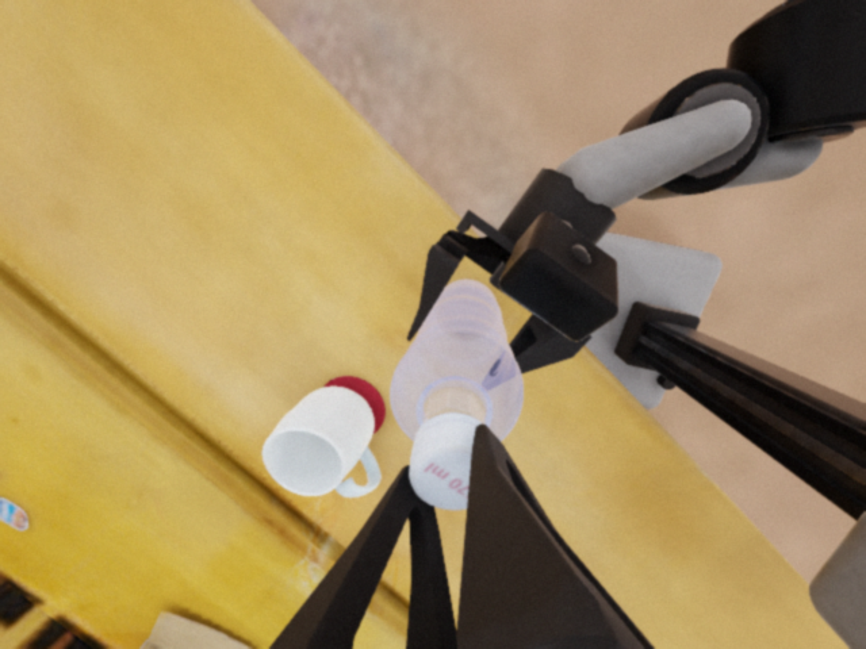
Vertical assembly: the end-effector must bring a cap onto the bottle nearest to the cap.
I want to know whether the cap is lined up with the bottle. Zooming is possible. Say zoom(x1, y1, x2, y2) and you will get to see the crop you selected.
zoom(400, 380, 540, 520)
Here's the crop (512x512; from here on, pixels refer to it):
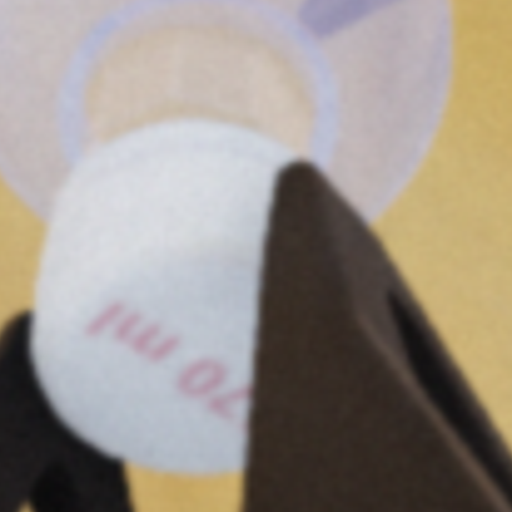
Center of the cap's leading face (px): (192, 232)
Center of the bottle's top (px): (190, 194)
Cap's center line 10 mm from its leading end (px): (195, 300)
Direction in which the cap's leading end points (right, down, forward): [0.03, -0.38, 0.92]
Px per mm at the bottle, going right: 8.7
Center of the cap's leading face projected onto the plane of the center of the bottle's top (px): (194, 212)
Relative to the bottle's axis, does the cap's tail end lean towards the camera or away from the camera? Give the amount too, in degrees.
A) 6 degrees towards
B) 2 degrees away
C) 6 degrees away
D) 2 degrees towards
C
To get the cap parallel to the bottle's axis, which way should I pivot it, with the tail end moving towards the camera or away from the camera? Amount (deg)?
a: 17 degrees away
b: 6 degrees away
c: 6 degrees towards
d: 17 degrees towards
c
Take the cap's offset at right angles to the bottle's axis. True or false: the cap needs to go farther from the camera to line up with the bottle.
False
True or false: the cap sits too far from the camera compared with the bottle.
True
